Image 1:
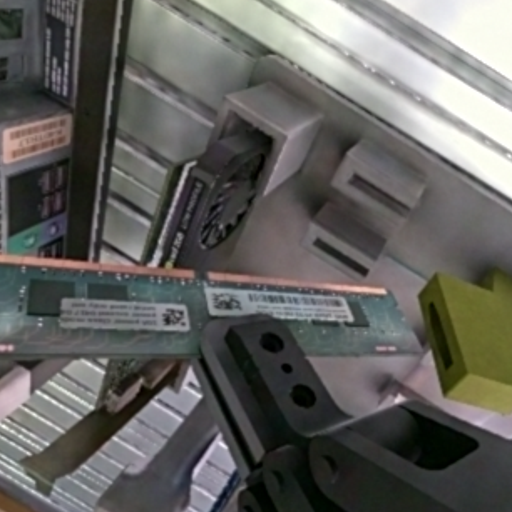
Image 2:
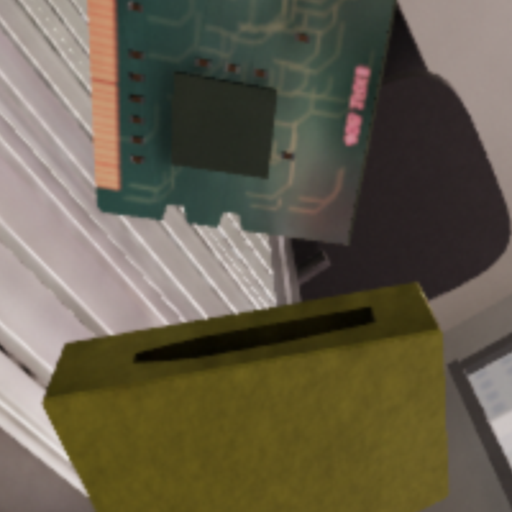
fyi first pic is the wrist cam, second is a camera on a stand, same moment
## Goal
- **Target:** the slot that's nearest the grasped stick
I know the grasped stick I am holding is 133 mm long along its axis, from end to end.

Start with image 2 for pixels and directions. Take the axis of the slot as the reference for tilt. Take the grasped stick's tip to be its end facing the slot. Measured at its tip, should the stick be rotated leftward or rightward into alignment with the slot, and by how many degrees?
Rightward, 18°
